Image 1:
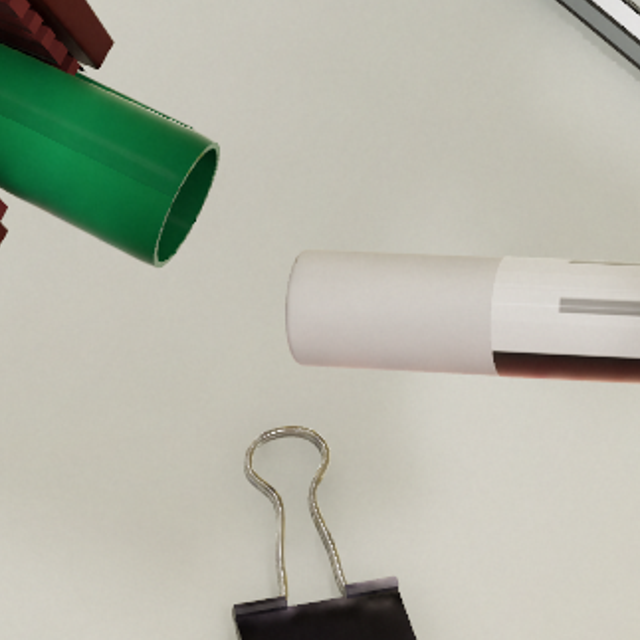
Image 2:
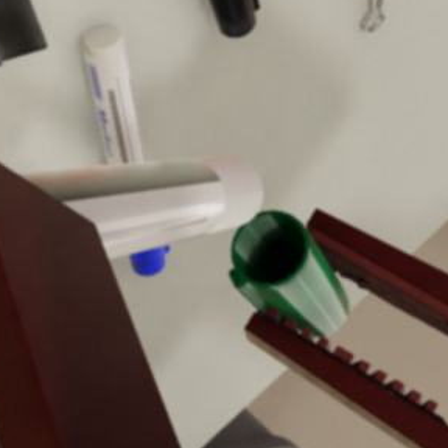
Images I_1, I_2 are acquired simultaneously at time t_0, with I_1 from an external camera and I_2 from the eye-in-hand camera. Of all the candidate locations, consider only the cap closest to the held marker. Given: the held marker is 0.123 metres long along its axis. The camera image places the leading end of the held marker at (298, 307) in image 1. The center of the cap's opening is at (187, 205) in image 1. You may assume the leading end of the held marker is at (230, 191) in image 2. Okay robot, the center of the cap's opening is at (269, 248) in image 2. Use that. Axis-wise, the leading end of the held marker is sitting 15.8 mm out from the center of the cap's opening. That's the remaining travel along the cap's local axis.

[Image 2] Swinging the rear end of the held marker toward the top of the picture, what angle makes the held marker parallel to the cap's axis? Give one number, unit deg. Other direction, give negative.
23
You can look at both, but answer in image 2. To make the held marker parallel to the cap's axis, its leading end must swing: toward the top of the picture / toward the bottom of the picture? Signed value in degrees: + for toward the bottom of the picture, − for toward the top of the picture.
23
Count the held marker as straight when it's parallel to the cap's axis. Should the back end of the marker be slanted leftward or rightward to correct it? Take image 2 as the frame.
It should be slanted rightward.
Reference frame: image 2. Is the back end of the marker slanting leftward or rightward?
It slants leftward.
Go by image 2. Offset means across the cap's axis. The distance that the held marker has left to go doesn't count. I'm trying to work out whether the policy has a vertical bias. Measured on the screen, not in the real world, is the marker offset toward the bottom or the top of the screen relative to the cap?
Top
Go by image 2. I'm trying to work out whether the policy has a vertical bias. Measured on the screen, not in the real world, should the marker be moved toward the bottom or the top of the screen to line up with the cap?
Bottom
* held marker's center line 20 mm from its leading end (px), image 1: (469, 315)
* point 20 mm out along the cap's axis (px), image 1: (342, 280)
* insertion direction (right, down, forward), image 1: [-0.87, -0.41, 0.26]
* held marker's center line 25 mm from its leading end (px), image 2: (185, 199)
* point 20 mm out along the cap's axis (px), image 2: (240, 214)
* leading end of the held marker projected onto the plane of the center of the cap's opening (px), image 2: (253, 219)
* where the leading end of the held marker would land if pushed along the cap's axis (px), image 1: (177, 247)
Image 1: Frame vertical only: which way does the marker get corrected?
Toward the top
